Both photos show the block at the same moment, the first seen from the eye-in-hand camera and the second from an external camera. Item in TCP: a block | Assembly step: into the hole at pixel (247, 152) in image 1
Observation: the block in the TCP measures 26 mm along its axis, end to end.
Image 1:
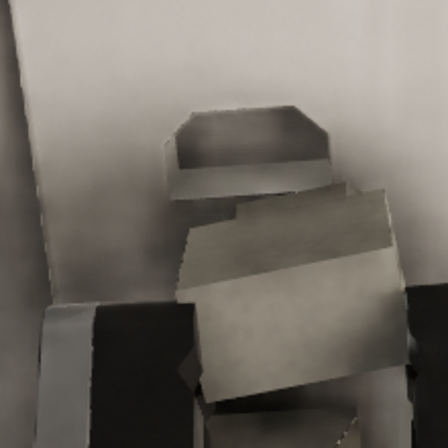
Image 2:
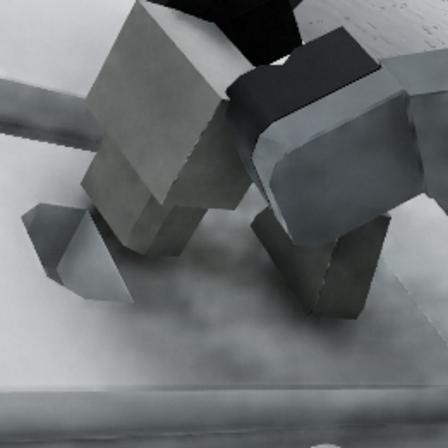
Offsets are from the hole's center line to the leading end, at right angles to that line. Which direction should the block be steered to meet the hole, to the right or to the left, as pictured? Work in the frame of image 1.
It should be steered to the left.
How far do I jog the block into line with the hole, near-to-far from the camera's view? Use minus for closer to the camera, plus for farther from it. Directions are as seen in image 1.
-7.3 mm
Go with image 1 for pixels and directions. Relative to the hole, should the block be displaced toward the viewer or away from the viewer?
Toward the viewer
